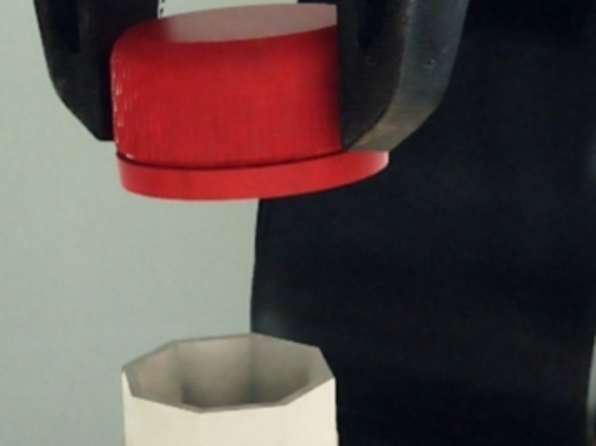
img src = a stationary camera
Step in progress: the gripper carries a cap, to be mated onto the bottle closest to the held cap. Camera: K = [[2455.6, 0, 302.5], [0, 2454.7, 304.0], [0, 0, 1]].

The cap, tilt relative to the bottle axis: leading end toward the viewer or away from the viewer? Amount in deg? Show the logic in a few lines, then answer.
If it were straight, the cap would be seen about 72° from end-on
It's seen about 78° from end-on
Its top leans 78 - 72 = 6° away from the viewer, so its leading end points toward the viewer
Answer: Toward, 6°
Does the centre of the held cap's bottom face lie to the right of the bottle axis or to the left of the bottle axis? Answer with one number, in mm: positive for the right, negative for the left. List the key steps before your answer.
Leading end at (254, 169), bottle at (226, 371)
Gap along the axis ≈ 25.1 mm
Pushed straight on, it lands at (261, 372)
Its miss has a component of 34.2 px to the right
Scale that way ≈ 8.49 px/mm
Offset = 34.2 / 8.49 = 4.0 mm
Answer: +4.0
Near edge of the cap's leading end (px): (255, 198)
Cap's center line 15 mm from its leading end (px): (242, 39)
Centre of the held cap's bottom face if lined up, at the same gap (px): (218, 168)
